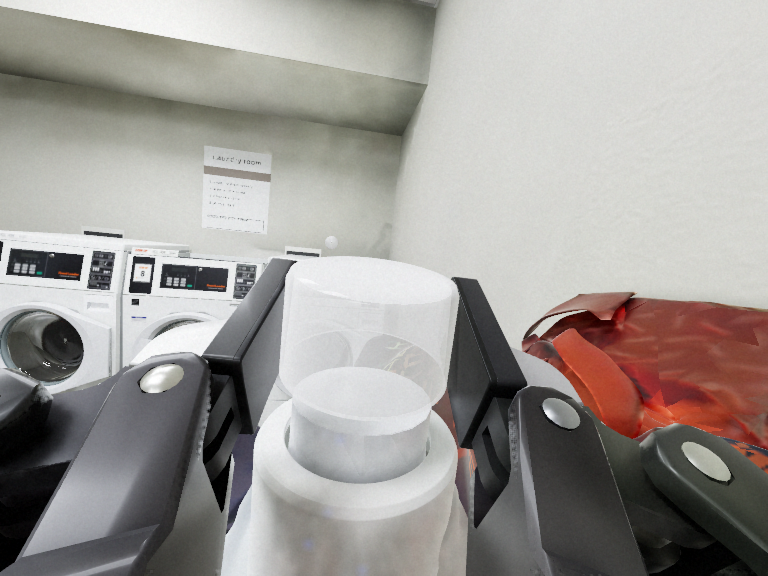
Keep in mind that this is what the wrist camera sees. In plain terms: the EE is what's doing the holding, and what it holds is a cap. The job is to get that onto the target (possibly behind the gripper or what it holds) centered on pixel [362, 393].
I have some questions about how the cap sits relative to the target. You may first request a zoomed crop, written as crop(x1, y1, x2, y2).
crop(200, 230, 460, 490)
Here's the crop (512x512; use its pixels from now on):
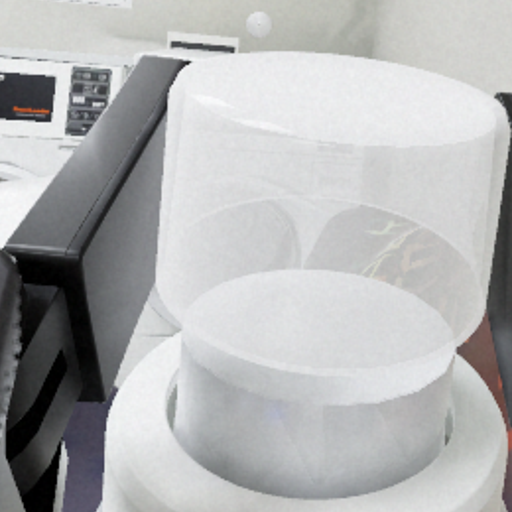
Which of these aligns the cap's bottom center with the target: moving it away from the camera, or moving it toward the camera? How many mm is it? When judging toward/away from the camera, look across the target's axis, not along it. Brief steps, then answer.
Bottom at [325, 263], target at [320, 321]
Gap along the axis ≈ 10.4 mm
Pushed straight on, it lands at [318, 332]
Its miss has a component of 10.3 px toward the camera
Scale that way ≈ 3.31 px/mm
Offset = 10.3 / 3.31 = 3.1 mm
So: Away, 3.1 mm
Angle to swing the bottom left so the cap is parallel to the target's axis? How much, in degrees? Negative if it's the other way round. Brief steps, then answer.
Bottom at [325, 263]
20 mm back along its center line: [340, 130]
If it were straight, that would be at [339, 125]
The difference has a component of 2.0 px right
At about 7.36 px/mm, that's 2.0 / 7.36 = 0.3 mm
Its upper end leans asin(0.3 / 20) = 1° that way, so its bottom points left
So: -1
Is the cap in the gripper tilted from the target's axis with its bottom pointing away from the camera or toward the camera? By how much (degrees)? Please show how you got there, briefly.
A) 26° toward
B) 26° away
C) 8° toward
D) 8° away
If it were straight, the cap would be seen about 68° from end-on
It's seen about 60° from end-on
Its upper end leans 68 - 60 = 8° toward the camera, so its bottom points away from the camera
So: D
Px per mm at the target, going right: 6.7
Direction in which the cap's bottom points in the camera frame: [-0.12, 0.96, 0.26]
